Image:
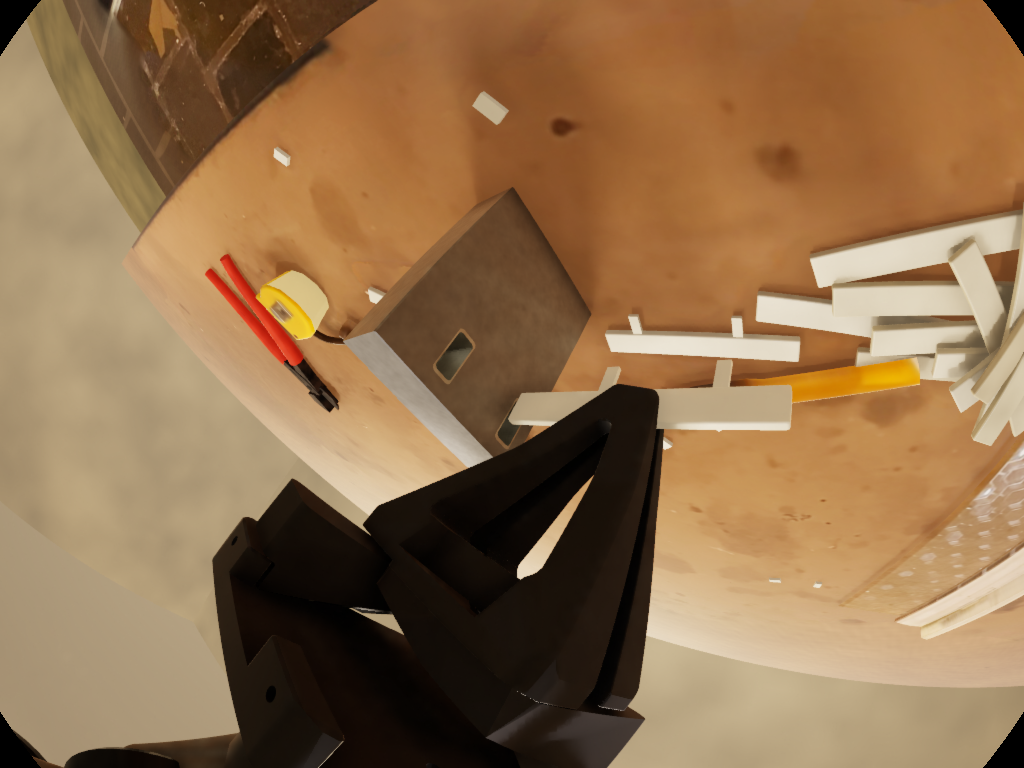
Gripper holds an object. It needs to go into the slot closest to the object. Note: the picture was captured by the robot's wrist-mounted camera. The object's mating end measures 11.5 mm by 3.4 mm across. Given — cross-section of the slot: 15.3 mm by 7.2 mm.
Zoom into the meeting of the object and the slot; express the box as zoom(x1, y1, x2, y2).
zoom(470, 340, 600, 470)
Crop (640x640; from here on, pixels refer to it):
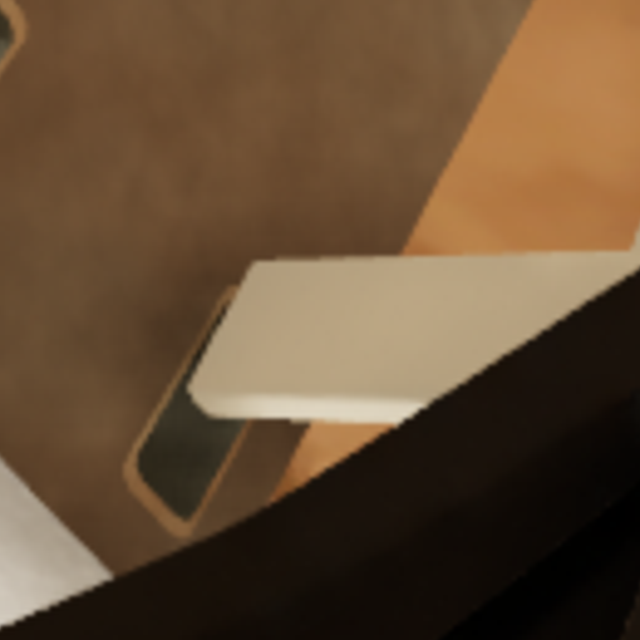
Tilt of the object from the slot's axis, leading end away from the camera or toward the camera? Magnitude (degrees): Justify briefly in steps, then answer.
Leading end at [229, 337]
20 mm back along its center line: [469, 338]
If it were straight, that would be at [465, 336]
The difference has a component of 4.5 px away from the camera
At about 9.6 px/mm, that's 4.5 / 9.6 = 0.5 mm
Its back end leans asin(0.5 / 20) = 1° that way, so its leading end points toward the camera
Answer: toward, 1°
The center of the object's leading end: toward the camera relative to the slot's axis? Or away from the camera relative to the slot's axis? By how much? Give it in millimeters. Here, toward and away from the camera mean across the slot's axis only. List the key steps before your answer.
Leading end at [229, 337], slot at [208, 410]
Gap along the axis ≈ 3.4 mm
Pushed straight in, it lands at [193, 337]
Its miss has a component of 16.2 px toward the camera
Scale that way ≈ 9.98 px/mm
Offset = 16.2 / 9.98 = 1.6 mm
Answer: toward, 1.6 mm
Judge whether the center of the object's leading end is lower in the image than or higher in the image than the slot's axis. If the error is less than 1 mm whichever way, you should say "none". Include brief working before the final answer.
Leading end at [229, 337], slot at [208, 410]
Gap along the axis ≈ 3.4 mm
Pushed straight in, it lands at [193, 337]
Its miss has a component of 73.0 px up in the image
Scale that way ≈ 14.37 px/mm
Offset = 73.0 / 14.37 = 5.1 mm
Answer: higher
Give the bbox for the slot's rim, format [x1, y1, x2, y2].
[129, 294, 281, 529]
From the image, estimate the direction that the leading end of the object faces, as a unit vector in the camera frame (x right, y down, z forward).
[-0.74, 0.03, 0.67]
